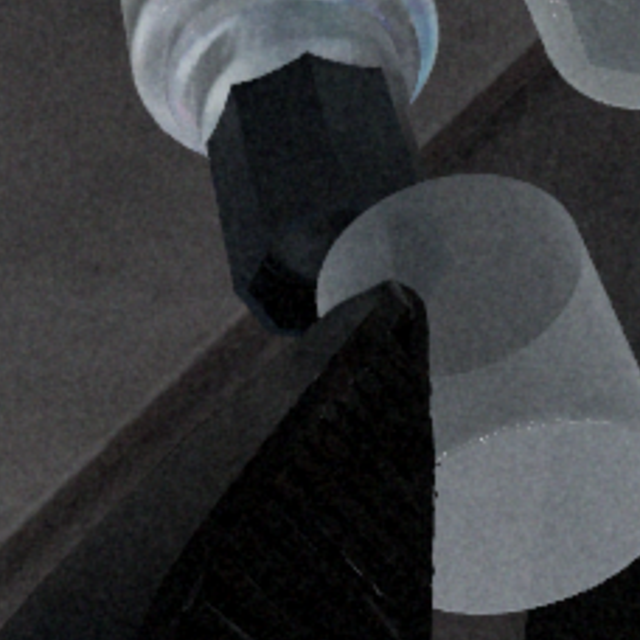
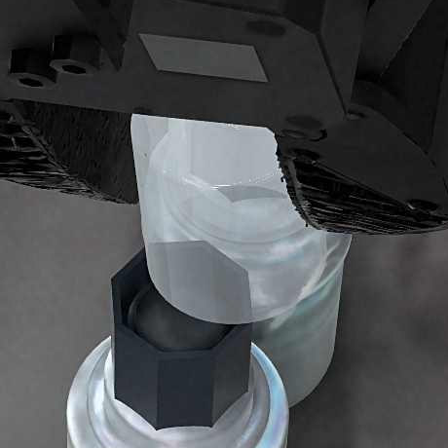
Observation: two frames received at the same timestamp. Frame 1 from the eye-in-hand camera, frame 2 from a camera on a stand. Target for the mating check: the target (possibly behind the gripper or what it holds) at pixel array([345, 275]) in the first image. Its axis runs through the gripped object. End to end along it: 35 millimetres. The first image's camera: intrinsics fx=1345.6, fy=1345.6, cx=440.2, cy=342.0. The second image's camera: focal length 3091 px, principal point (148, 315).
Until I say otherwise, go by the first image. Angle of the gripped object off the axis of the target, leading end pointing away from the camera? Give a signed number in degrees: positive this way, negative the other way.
8
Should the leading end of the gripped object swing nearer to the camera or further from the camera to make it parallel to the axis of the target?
Nearer
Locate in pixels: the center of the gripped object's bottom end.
(451, 282)
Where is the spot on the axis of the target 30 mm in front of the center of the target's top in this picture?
(401, 494)
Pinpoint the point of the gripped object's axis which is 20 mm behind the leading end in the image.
(493, 409)
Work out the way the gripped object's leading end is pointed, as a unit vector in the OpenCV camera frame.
[-0.21, -0.70, 0.68]
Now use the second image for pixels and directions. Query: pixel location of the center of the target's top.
(181, 299)
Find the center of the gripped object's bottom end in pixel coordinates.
(236, 253)
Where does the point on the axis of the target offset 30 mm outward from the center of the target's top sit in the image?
(184, 202)
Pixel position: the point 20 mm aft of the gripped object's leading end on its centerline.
(229, 177)
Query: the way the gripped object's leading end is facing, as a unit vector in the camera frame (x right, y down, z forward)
[0.08, 0.62, 0.78]
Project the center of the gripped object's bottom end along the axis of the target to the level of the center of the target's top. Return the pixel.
(235, 268)
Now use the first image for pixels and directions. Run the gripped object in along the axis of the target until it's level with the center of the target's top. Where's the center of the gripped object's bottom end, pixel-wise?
(441, 252)
